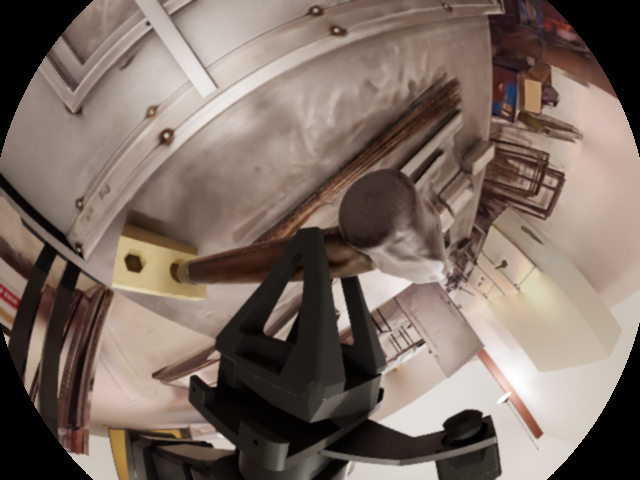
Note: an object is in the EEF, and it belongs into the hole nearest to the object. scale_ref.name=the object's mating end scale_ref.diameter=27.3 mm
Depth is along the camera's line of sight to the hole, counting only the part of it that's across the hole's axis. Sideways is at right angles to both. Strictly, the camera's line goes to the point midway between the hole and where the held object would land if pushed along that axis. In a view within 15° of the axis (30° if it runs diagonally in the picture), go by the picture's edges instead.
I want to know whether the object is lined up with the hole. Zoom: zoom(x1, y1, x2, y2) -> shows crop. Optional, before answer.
zoom(160, 200, 260, 300)
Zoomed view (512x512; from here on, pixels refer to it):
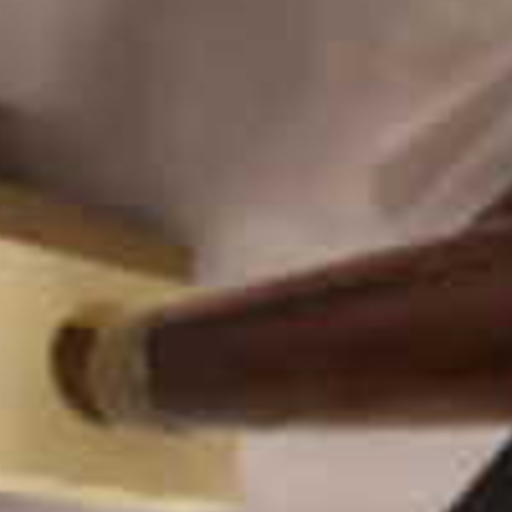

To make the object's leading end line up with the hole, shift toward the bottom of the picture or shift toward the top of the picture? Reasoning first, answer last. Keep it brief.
Leading end at [136, 374], hole at [106, 362]
Gap along the axis ≈ 18.6 mm
Pushed straight in, it lands at [110, 387]
Its miss has a component of 24.3 px toward the bottom of the picture
Scale that way ≈ 4.14 px/mm
Offset = 24.3 / 4.14 = 5.9 mm
Answer: Up

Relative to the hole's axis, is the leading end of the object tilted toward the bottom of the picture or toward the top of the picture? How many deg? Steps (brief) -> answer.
Leading end at [136, 374]
50 mm back along its center line: [232, 363]
If it were straight, that would be at [224, 331]
The difference has a component of 31.4 px toward the bottom of the picture
At about 5.13 px/mm, that's 31.4 / 5.13 = 6.1 mm
Its tail end leans asin(6.1 / 50) = 7° that way, so its leading end points toward the top of the picture
Answer: Up, 7 deg

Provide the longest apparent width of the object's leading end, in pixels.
115 px

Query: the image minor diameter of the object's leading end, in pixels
99 px

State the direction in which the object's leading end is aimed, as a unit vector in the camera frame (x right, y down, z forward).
[-0.83, 0.16, 0.54]
